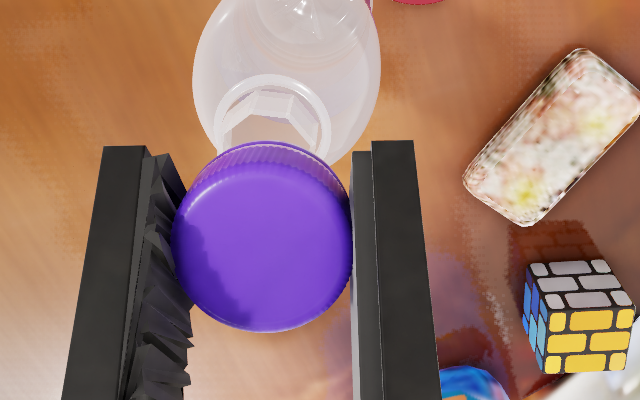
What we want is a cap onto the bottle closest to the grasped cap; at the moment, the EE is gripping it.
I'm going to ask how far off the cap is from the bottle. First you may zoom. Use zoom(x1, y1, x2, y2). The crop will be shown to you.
zoom(60, 0, 440, 380)
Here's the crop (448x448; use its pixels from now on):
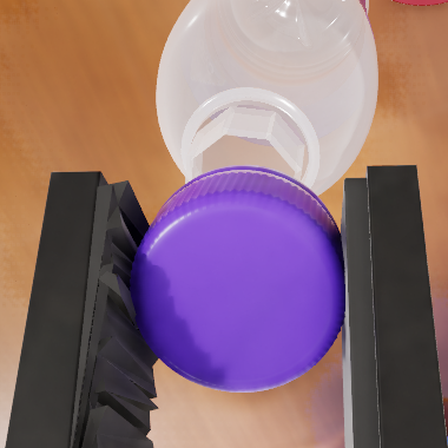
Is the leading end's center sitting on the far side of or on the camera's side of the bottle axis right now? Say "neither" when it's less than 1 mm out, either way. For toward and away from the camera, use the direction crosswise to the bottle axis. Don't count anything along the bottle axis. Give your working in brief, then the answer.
Leading end at x=246, y=257, bottle at x=242, y=184
Gap along the axis ≈ 36.4 mm
Pushed straight on, it lands at x=266, y=165
Its miss has a component of 24.0 px towards the camera
Scale that way ≈ 4.56 px/mm
Offset = 24.0 / 4.56 = 5.3 mm
Answer: camera's side
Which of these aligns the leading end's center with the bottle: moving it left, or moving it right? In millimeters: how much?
left, 3.7 mm
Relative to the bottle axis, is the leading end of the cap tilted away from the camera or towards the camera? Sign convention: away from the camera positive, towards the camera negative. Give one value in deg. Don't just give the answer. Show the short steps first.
Leading end at x=246, y=257
10 mm back along its center line: x=242, y=282
If it were straight, that would be at x=239, y=292
The difference has a component of 9.9 px towards the camera
At about 5.89 px/mm, that's 9.9 / 5.89 = 1.7 mm
Its rear end leans asin(1.7 / 10) = 10° that way, so its leading end points away from the camera
Answer: 10
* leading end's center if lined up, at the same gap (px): x=216, y=279
